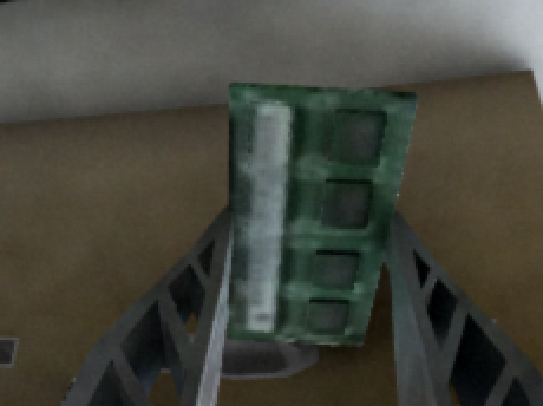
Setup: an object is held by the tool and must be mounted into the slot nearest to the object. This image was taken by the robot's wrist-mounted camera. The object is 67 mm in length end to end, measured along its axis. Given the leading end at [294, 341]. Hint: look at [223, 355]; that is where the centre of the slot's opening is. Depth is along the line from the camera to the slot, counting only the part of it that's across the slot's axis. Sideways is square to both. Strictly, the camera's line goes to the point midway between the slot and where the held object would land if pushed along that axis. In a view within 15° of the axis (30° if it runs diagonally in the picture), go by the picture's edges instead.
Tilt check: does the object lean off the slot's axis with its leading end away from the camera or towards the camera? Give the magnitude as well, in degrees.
Towards, 4°
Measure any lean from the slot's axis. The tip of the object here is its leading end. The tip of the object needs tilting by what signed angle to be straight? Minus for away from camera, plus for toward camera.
-4°
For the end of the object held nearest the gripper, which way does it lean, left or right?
right
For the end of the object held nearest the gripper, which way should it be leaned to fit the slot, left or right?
left
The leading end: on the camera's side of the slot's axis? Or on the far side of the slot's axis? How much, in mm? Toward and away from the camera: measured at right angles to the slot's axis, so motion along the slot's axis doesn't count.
Camera's side, 7 mm
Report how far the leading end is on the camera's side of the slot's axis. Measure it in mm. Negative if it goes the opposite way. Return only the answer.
7
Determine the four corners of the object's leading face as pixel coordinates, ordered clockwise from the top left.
[227, 335], [361, 342], [361, 346], [226, 339]
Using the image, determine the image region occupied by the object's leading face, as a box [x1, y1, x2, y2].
[226, 335, 361, 346]
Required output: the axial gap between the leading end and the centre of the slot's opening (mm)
6 mm
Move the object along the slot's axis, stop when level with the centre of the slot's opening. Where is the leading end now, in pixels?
[298, 351]
